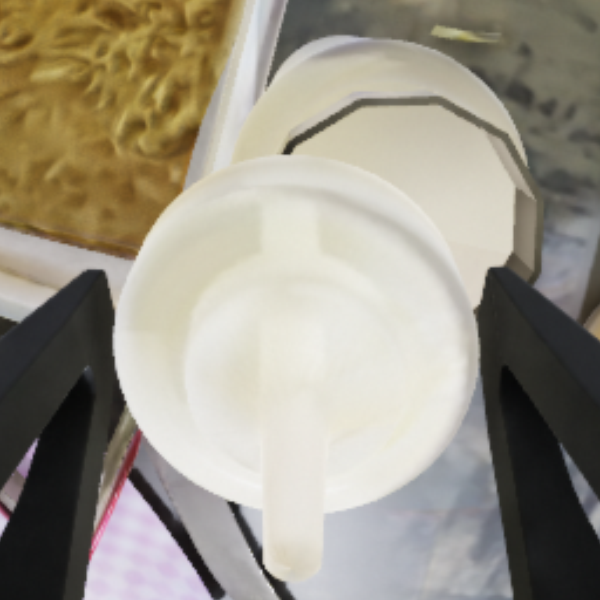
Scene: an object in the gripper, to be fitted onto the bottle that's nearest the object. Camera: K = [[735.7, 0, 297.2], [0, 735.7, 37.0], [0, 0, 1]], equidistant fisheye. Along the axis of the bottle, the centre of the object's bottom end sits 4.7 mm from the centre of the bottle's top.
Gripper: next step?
Tilt the object's rear end 5° closer to the camera, pivoting on its leading end. Move the object 18.8 mm right and 8.0 mm closer to the camera. Then push it straight on.
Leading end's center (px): (296, 321)
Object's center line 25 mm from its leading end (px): (294, 408)
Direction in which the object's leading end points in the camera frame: [0.01, -0.10, 0.99]
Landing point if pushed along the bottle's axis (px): (296, 311)
